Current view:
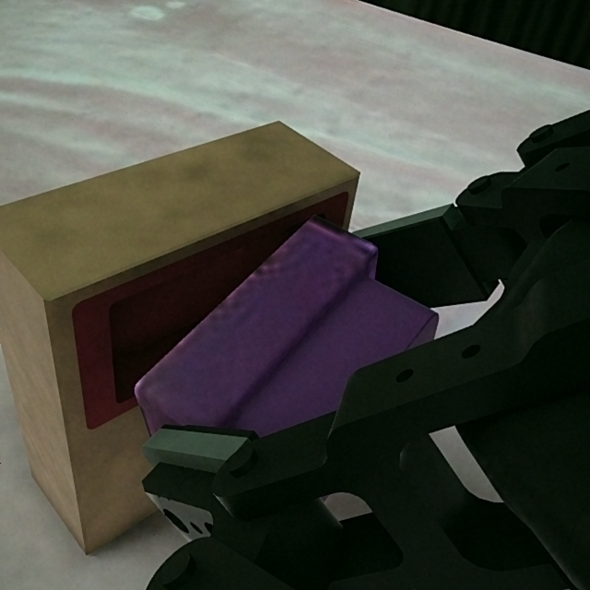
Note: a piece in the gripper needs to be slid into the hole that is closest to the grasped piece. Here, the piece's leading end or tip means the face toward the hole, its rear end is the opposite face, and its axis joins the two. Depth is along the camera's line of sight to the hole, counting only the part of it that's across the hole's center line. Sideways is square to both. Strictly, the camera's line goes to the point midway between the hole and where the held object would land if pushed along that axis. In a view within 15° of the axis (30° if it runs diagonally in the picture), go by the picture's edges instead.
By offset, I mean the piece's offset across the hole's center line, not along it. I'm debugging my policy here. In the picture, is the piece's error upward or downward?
Downward
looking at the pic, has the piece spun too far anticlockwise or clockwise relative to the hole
anticlockwise
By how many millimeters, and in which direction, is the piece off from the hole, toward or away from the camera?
4 mm toward the camera
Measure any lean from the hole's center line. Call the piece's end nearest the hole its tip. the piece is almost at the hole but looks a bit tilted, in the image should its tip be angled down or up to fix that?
its tip should be angled up.
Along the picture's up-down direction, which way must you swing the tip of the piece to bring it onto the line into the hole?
Upward
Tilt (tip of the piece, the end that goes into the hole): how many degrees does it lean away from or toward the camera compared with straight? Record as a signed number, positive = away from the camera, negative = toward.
-7°
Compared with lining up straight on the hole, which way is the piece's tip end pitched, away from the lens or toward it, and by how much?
Toward the lens, 7°
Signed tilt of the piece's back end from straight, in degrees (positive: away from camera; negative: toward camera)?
+7°
